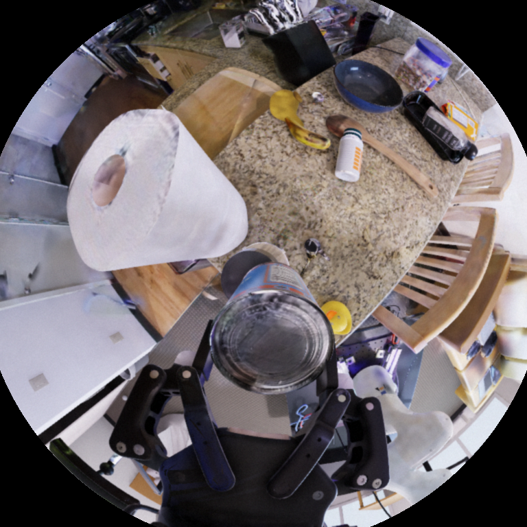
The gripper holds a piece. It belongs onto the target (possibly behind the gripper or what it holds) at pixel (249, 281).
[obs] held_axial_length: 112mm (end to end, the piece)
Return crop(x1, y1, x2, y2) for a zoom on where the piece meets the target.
crop(200, 200, 370, 370)
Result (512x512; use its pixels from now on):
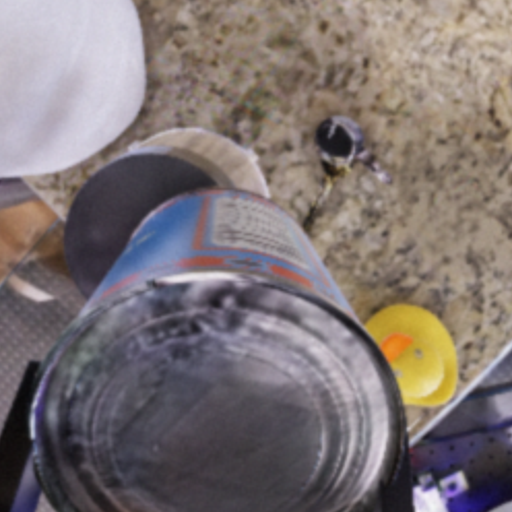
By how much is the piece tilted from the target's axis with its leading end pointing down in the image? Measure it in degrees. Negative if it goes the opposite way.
-4
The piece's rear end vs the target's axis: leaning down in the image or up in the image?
Down
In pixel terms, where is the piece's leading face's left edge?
[119, 285]
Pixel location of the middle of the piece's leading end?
[220, 287]
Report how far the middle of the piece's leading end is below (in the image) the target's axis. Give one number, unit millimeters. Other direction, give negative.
13.1
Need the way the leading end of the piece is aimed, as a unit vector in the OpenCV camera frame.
[0.05, -0.14, 0.99]
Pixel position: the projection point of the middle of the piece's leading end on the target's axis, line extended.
[142, 250]
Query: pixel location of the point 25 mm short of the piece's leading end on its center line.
[219, 309]
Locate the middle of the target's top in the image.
[149, 245]
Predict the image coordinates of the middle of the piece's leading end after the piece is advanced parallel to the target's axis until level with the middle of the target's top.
[222, 279]
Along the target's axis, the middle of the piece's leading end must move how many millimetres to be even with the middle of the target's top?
Can't tell exactly when looking along the axis: about 0 to 20 mm. A look from the side would settle it.
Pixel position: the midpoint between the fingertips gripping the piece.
[218, 389]
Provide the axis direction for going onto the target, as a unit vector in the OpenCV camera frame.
[0.11, -0.07, 0.99]
